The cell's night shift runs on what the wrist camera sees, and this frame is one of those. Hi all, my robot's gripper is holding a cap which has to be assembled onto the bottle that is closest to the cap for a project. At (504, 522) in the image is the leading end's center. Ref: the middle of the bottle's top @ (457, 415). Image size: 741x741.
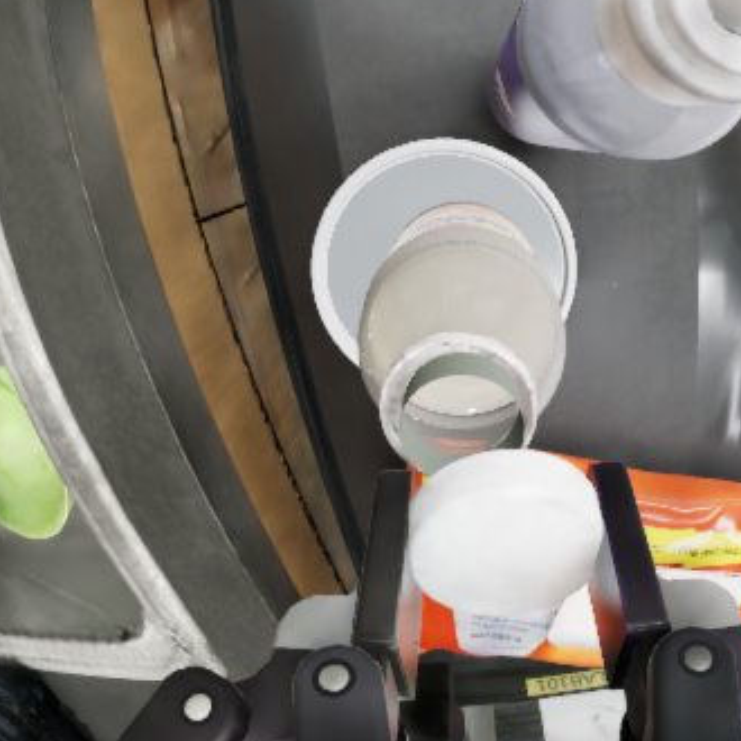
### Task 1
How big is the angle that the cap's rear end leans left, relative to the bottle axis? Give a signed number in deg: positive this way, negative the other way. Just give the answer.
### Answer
-2

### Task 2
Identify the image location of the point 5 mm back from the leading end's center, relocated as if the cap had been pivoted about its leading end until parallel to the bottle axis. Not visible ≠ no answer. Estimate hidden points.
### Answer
(506, 541)

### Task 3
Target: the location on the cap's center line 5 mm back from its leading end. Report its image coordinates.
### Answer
(507, 544)

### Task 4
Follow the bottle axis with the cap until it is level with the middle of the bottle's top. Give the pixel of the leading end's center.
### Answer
(495, 439)

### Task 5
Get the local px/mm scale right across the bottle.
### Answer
4.6

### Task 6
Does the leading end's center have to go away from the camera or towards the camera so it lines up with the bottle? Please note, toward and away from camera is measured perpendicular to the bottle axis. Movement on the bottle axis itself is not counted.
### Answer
towards

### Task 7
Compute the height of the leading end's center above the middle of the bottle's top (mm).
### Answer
28.8

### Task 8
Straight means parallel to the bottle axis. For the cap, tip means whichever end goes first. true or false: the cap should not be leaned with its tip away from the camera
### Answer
false

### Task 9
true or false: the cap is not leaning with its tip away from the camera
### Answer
true

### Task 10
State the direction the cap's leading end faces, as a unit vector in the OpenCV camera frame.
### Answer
[-0.06, -0.58, 0.81]

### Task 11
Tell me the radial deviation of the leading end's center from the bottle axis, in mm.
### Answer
10.4
